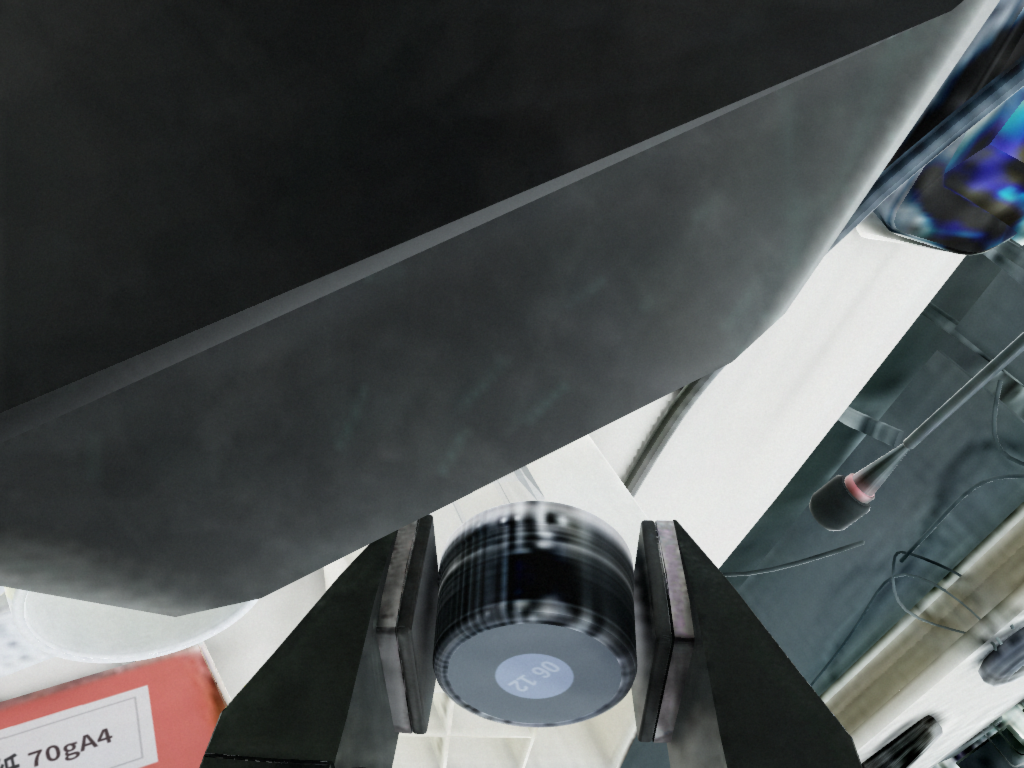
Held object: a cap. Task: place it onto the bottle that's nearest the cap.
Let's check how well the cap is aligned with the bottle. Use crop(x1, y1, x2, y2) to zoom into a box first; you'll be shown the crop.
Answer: crop(310, 410, 650, 750)
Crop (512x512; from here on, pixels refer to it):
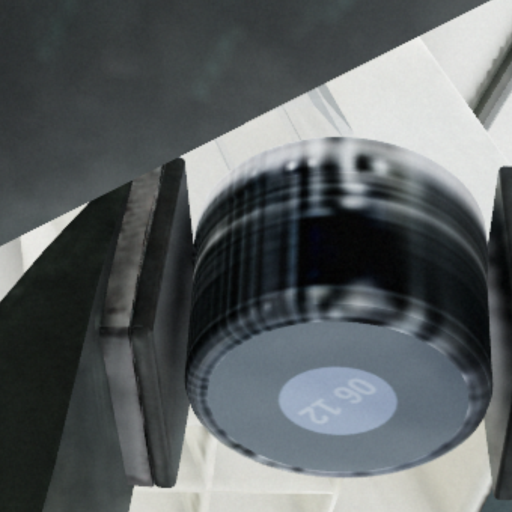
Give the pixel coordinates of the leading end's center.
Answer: (340, 236)
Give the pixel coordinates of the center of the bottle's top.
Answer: (253, 172)
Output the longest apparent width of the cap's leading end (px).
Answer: 288 px
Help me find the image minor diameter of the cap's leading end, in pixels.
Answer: 191 px
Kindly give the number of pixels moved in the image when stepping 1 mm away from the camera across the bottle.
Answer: 4.5
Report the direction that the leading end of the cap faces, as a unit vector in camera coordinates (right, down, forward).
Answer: [0.04, -0.61, 0.80]
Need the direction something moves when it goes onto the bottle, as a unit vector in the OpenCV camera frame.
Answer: [-0.41, -0.66, 0.64]
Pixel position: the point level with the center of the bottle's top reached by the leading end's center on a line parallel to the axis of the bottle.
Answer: (288, 139)
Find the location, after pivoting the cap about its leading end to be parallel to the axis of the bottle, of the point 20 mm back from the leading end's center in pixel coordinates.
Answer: (425, 397)
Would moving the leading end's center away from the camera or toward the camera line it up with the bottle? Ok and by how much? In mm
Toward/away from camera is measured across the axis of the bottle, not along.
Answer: away, 2.9 mm
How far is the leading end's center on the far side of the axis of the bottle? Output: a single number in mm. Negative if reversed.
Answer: -2.9
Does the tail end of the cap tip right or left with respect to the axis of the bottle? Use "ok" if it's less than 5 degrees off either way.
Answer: left
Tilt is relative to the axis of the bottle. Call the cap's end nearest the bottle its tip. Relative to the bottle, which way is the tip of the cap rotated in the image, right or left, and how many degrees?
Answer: Right, 23 degrees
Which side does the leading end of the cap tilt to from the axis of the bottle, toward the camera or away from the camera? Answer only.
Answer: away
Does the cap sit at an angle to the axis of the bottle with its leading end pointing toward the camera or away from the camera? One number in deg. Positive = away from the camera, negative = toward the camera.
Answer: 16
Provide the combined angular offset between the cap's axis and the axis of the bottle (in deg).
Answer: 28 degrees
